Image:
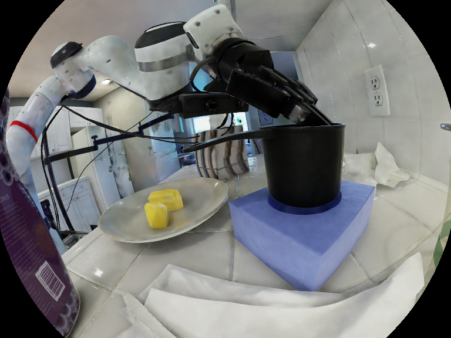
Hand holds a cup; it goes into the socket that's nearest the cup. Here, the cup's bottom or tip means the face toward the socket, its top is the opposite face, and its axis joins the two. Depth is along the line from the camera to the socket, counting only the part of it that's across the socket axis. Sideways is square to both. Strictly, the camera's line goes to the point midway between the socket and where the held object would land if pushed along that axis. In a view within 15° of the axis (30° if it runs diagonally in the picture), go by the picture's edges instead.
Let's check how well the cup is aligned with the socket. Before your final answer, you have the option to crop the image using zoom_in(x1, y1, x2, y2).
zoom_in(240, 80, 400, 240)
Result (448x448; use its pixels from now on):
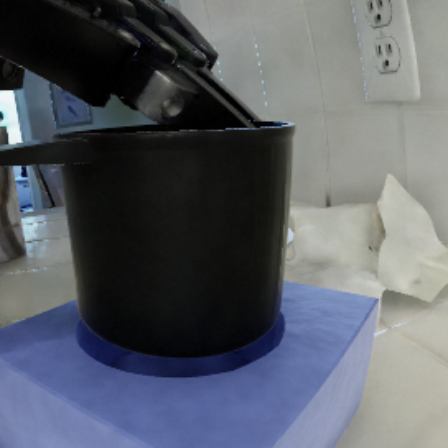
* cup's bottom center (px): (179, 313)
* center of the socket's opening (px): (181, 322)
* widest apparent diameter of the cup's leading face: 190 px
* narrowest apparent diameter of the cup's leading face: 84 px
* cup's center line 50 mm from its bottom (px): (177, 163)
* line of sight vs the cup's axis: 66°
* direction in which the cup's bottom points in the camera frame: [0.14, 0.96, 0.24]
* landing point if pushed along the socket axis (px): (179, 321)
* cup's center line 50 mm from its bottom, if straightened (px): (170, 164)
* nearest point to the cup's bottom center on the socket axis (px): (181, 313)
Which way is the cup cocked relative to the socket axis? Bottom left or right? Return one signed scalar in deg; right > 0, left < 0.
-3
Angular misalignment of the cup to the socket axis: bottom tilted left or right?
left
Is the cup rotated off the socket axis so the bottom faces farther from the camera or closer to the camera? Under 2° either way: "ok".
ok
